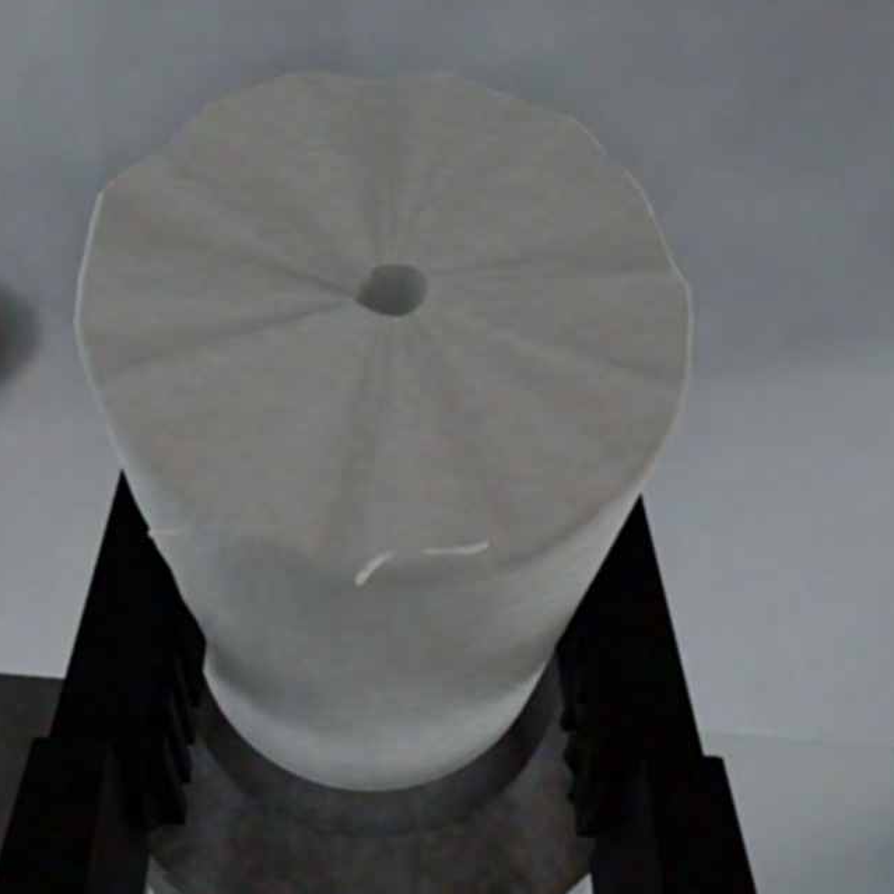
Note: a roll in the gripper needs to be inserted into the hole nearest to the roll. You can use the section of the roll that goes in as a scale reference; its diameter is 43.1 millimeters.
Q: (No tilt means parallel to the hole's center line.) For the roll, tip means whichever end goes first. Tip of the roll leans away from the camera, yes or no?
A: Yes
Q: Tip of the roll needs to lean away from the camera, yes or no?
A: No
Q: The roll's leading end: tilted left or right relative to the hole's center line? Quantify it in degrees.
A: left, 1 deg
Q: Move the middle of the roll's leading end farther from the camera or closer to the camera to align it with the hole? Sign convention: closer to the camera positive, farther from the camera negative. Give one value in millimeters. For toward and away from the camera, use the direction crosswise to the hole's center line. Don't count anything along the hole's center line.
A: 2.3
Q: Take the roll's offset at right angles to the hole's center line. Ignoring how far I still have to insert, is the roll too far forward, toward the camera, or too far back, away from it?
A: It's too far back.
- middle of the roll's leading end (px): (370, 618)
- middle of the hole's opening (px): (371, 649)
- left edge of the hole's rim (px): (183, 642)
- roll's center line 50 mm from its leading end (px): (382, 412)
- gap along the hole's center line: 4.0 mm
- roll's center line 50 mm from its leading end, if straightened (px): (380, 338)
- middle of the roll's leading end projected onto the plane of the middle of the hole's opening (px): (370, 633)
